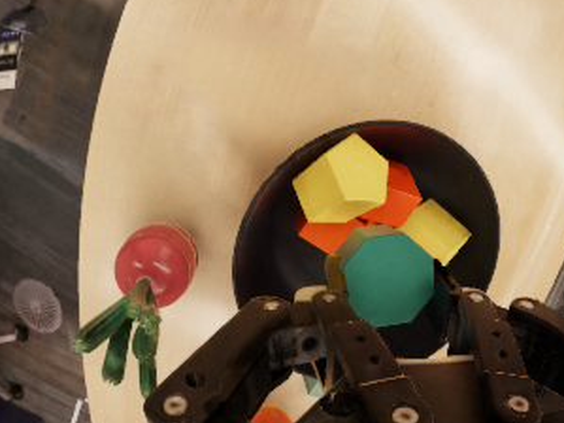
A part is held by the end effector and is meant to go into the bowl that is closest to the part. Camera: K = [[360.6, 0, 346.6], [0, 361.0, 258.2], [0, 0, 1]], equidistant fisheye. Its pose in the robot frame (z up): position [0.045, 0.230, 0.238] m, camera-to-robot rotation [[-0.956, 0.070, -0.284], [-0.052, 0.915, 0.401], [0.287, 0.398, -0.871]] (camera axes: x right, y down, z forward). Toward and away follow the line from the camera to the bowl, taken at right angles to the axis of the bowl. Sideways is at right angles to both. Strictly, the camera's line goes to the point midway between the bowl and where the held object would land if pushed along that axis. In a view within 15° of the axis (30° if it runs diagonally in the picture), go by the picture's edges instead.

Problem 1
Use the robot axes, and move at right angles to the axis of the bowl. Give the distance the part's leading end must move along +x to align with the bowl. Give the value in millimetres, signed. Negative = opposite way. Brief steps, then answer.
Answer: Move right ≈ 1.5 mm, along [-0.75, -0.66, 0.00]
Move farther from the camera ≈ 22.5 mm, along [-0.66, 0.75, 0.00]
x: 1.5 × -0.75 + 22.5 × -0.66 = -16.0 mm
Answer: -16.0
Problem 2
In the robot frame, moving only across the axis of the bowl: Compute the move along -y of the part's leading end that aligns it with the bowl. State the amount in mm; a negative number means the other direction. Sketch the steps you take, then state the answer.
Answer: Move right ≈ 1.5 mm, along [-0.75, -0.66, 0.00]
Move farther from the camera ≈ 22.5 mm, along [-0.66, 0.75, 0.00]
y: 1.5 × -0.66 + 22.5 × 0.75 = 15.9 mm
Answer: -15.9
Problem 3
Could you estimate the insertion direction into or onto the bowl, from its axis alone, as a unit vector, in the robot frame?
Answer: [0.00, 0.00, -1.00]
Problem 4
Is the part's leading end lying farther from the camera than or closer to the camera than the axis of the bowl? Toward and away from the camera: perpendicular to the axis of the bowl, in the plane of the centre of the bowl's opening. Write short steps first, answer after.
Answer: Leading end at (373, 263), bowl at (384, 271)
Gap along the axis ≈ 21.1 mm
Pushed straight in, it lands at (359, 247)
Its miss has a component of 34.0 px closer to the camera
Scale that way ≈ 1.51 px/mm
Offset = 34.0 / 1.51 = 22.5 mm
Answer: closer
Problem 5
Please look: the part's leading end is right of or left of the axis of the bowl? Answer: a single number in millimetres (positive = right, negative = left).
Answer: -1.5
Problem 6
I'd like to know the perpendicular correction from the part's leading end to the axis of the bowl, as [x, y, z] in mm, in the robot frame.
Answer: [-16.0, 15.9, 0.0]
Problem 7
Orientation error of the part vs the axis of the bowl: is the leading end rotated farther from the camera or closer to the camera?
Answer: farther
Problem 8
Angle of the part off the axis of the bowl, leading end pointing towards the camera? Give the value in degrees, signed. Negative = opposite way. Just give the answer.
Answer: -17
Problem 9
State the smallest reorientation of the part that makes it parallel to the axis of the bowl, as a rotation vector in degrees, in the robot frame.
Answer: [-13, -11, 0]
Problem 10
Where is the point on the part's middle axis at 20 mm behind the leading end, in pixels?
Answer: (381, 272)
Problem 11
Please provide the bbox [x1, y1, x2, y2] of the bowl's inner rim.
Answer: [236, 124, 498, 381]
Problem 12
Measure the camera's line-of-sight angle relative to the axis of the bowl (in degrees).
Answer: 35
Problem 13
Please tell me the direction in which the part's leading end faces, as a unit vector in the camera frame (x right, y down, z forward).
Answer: [-0.11, -0.18, 0.98]
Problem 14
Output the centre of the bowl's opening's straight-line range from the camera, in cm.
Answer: 20.9 cm
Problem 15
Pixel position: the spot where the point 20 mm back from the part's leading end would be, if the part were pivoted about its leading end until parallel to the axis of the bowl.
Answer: (388, 281)
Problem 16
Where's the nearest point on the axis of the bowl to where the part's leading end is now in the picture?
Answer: (398, 288)
